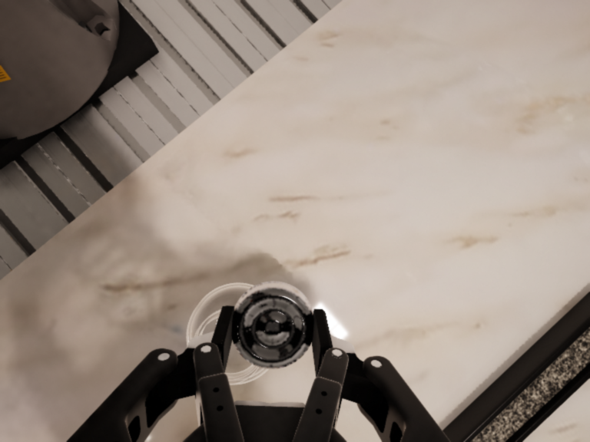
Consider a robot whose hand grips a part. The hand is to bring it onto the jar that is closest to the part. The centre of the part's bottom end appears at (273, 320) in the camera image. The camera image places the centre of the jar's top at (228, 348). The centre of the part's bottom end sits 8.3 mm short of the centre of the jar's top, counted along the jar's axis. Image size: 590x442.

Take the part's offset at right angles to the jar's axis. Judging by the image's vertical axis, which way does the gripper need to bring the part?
Down
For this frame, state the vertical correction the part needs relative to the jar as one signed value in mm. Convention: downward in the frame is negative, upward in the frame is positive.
-19.2 mm
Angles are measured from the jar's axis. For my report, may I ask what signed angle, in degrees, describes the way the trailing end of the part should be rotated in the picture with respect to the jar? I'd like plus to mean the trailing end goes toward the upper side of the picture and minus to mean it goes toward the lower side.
+9°
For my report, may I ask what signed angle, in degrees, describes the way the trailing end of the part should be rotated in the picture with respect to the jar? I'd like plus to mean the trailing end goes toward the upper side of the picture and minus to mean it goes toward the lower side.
+9°
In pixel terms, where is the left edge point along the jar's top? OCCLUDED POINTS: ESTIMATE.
(191, 349)
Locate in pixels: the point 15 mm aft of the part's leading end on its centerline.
(273, 329)
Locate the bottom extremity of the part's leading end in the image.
(272, 360)
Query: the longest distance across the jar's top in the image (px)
75 px
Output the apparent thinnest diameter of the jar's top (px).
71 px
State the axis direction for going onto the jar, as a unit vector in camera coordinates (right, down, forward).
[-0.06, 0.10, 0.99]
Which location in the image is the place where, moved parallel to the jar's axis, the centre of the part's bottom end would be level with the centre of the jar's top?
(273, 318)
